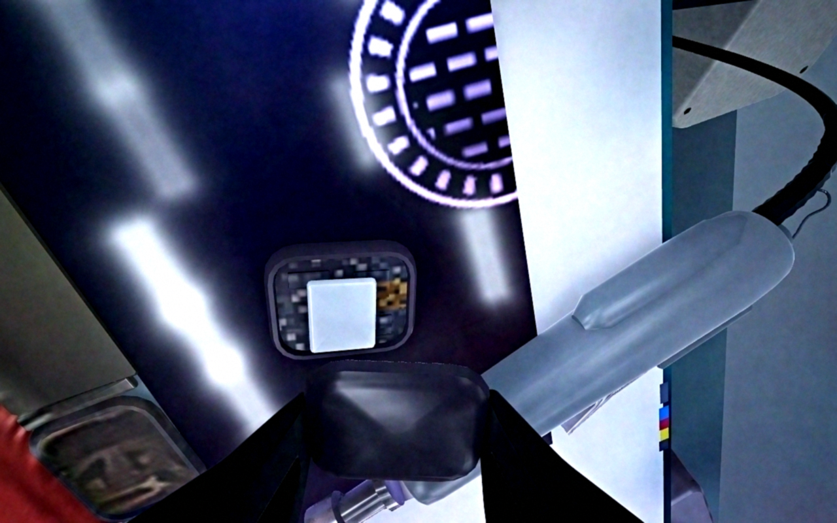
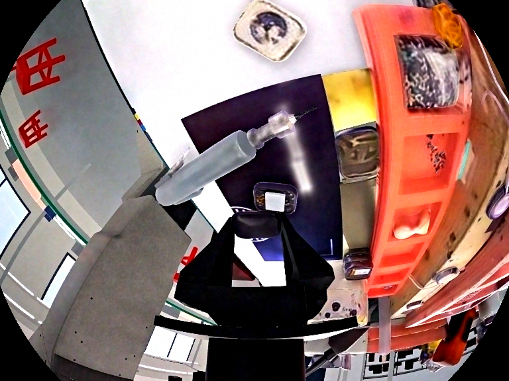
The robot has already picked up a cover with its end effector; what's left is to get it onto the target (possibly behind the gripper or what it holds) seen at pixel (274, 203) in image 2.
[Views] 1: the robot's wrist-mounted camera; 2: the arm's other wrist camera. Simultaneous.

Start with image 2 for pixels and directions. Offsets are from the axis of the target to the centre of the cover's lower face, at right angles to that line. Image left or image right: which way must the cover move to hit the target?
Image right
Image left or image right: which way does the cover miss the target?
Image left
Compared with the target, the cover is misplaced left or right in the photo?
Left
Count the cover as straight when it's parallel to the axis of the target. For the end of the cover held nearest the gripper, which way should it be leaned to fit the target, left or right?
left
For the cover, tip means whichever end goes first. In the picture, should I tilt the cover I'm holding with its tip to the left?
No
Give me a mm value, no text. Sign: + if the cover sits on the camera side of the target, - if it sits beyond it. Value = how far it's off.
6
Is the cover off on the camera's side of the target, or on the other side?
the camera's side
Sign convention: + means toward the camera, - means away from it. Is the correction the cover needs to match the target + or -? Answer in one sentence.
The correction is -.
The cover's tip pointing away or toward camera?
away
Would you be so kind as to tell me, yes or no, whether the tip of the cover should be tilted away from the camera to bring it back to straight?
No
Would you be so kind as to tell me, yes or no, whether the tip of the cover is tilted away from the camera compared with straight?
Yes
